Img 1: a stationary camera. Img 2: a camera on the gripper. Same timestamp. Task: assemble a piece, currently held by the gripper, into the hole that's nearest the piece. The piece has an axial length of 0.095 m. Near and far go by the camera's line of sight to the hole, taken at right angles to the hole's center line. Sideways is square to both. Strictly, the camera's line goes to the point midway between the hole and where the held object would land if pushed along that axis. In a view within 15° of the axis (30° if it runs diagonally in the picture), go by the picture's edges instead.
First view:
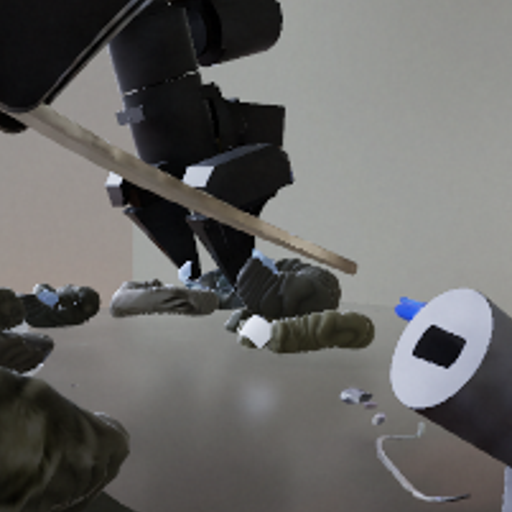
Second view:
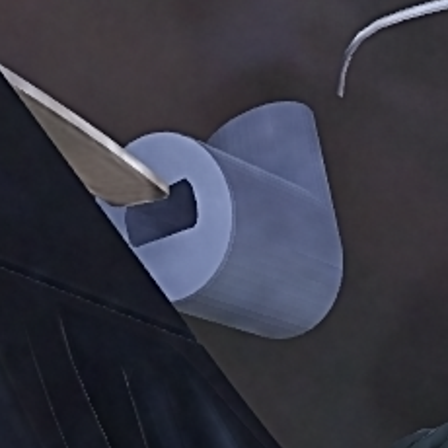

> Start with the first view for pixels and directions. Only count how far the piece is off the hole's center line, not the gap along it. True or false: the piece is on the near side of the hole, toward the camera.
False

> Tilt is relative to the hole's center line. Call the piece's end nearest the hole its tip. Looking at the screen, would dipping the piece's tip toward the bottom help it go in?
Yes

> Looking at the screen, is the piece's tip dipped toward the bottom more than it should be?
No

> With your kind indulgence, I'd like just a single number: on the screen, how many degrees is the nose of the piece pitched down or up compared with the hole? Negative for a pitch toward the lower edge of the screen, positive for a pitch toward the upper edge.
+8°

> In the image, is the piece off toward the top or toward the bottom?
Top

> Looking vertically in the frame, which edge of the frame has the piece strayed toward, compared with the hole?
The top edge

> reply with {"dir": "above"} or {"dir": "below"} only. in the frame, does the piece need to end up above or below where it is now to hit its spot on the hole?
{"dir": "below"}
